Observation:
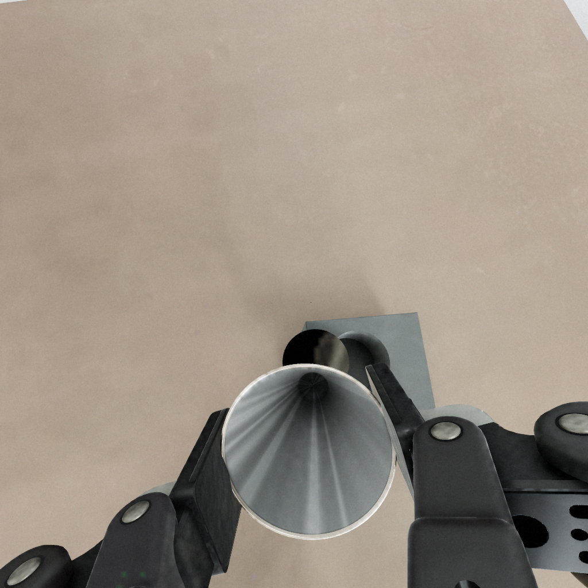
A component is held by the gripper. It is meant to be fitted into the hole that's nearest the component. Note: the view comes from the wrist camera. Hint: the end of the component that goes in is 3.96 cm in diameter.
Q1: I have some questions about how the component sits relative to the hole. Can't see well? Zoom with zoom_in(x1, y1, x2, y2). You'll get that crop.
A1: zoom_in(90, 190, 440, 540)
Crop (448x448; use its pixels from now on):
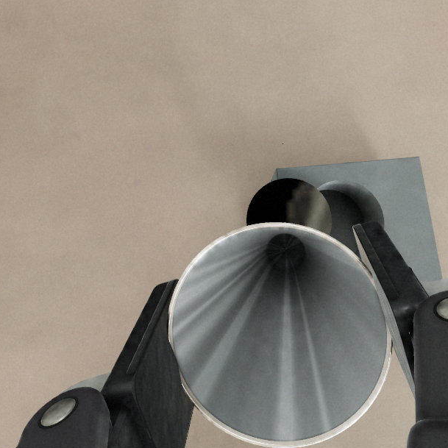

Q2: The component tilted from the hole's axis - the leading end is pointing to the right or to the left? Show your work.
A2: Leading end at (288, 220)
50 mm back along its center line: (285, 249)
If it were straight, that would be at (303, 210)
The difference has a component of 17.5 px to the left
At about 2.81 px/mm, that's 17.5 / 2.81 = 6.2 mm
Its tail end leans asin(6.2 / 50) = 7° that way, so its leading end points to the right
Answer: Right

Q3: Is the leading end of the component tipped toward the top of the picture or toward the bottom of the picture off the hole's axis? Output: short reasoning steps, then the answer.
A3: Leading end at (288, 220)
50 mm back along its center line: (285, 249)
If it were straight, that would be at (303, 210)
The difference has a component of 38.6 px toward the bottom of the picture
At about 2.89 px/mm, that's 38.6 / 2.89 = 13.4 mm
Its tail end leans asin(13.4 / 50) = 16° that way, so its leading end points toward the top of the picture
Answer: Up

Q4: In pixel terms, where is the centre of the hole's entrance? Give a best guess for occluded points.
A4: (343, 221)

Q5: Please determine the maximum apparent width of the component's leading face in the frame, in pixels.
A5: 86 px

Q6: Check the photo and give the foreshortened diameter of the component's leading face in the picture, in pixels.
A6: 84 px

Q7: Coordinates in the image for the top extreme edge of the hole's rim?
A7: (341, 179)

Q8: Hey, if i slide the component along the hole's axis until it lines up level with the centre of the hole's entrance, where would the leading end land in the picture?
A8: (285, 222)
